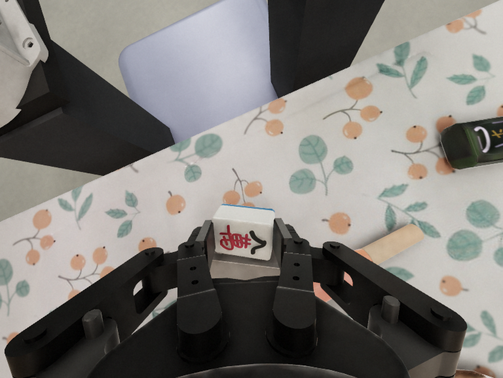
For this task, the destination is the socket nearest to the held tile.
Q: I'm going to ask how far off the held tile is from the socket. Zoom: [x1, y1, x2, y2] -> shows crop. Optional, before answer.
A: [170, 180, 300, 310]
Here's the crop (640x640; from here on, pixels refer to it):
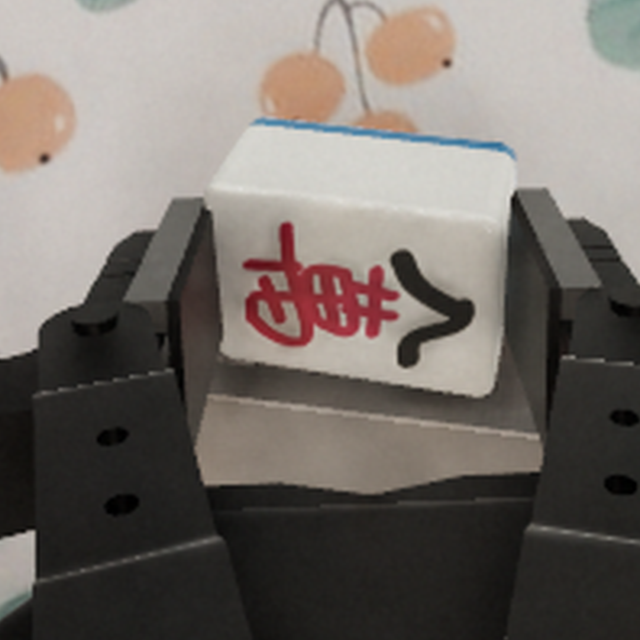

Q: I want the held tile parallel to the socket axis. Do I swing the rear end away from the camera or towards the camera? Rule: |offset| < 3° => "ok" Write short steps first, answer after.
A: Leading end at [367, 334]
30 mm back along its center line: [365, 175]
If it were straight, that would be at [369, 174]
The difference has a component of 1.3 px towards the camera
At about 3.63 px/mm, that's 1.3 / 3.63 = 0.4 mm
Its rear end leans asin(0.4 / 30) = 1° that way, so its leading end points away from the camera
Final answer: ok

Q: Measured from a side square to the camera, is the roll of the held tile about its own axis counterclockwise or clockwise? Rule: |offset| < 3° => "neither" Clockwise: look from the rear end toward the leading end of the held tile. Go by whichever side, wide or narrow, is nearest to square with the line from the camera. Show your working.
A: Across its leading end, its midline runs from [242, 315] to [499, 353]
Square to the camera, that would run from [234, 337] to [499, 330]
So it's rolled about 14° clockwise
Final answer: Clockwise

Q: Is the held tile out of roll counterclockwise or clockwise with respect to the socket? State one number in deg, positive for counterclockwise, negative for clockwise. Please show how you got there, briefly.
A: Across its leading end, its midline runs from [242, 315] to [499, 353]
Matched to the socket, that would run from [239, 321] to [500, 347]
So it's rolled about 4° clockwise
Final answer: -4

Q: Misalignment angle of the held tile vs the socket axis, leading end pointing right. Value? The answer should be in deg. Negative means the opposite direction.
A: 1

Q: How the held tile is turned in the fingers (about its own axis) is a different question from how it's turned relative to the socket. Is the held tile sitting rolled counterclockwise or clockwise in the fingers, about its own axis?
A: Clockwise

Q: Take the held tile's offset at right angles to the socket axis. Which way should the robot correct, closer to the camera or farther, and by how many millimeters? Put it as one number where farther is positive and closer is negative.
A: +2.7 mm

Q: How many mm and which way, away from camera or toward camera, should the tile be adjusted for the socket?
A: 2.7 mm away from the camera.

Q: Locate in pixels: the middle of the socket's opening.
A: [365, 329]

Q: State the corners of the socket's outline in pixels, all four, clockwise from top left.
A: [252, 271], [505, 299], [497, 395], [213, 361]

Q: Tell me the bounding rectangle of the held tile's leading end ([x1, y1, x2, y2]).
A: [218, 274, 507, 403]

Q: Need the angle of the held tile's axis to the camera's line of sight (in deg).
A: 49°

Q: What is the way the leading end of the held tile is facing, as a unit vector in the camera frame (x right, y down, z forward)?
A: [0.00, 0.90, 0.43]

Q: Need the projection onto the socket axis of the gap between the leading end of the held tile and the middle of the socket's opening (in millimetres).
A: 1.3 mm

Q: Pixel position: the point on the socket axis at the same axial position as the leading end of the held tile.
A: [365, 323]

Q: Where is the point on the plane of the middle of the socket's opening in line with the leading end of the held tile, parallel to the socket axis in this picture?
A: [367, 340]
